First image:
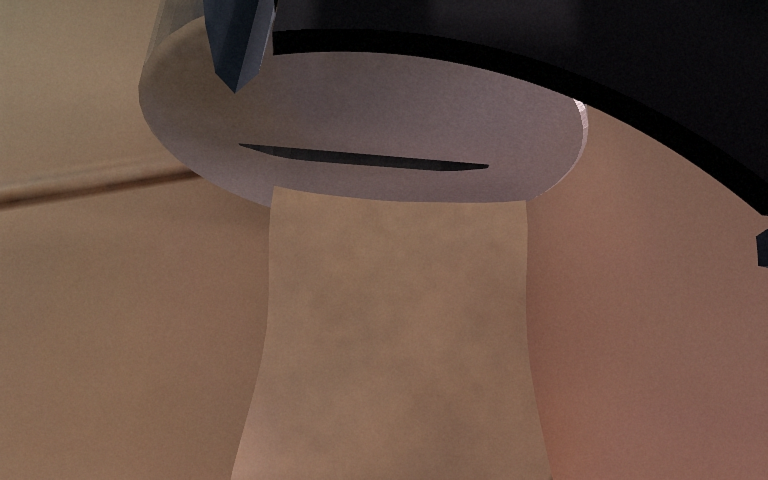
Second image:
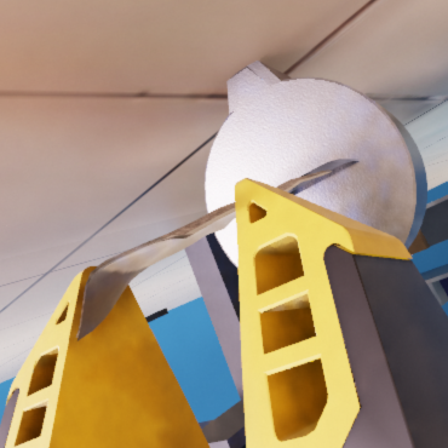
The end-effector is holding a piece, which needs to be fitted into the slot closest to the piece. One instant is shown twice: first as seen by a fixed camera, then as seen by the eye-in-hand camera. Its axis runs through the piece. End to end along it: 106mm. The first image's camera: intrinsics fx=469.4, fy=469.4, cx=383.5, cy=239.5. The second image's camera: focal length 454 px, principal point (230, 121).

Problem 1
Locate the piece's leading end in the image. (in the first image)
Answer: (400, 196)
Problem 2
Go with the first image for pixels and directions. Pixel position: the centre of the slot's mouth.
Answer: (364, 159)
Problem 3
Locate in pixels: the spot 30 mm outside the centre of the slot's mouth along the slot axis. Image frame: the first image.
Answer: (353, 284)
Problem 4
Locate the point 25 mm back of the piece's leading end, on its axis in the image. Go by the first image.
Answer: (395, 300)
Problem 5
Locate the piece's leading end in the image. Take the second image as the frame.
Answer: (273, 196)
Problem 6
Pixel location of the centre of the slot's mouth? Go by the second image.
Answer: (297, 185)
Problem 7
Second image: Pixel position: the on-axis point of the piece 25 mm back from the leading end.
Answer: (250, 207)
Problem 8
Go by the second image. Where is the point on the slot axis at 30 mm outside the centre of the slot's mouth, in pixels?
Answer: (268, 187)
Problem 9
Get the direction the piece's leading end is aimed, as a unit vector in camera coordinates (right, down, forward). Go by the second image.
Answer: [0.43, -0.02, 0.90]
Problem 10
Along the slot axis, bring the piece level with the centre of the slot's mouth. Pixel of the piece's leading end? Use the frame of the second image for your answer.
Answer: (281, 195)
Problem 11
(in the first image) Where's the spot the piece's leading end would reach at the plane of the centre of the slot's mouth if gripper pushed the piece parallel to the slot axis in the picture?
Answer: (402, 162)
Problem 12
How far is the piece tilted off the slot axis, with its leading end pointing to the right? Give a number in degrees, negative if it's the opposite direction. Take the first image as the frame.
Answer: 0
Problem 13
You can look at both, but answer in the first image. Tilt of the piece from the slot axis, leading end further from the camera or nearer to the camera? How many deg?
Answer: 8° further
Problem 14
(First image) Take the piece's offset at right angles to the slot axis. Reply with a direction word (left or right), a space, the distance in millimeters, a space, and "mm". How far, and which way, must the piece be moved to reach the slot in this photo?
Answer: left 8.8 mm
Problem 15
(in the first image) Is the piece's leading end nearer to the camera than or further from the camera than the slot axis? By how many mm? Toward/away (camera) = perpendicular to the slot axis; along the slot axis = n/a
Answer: 0.3 mm nearer
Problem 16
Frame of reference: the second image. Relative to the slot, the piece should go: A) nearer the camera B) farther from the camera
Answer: A
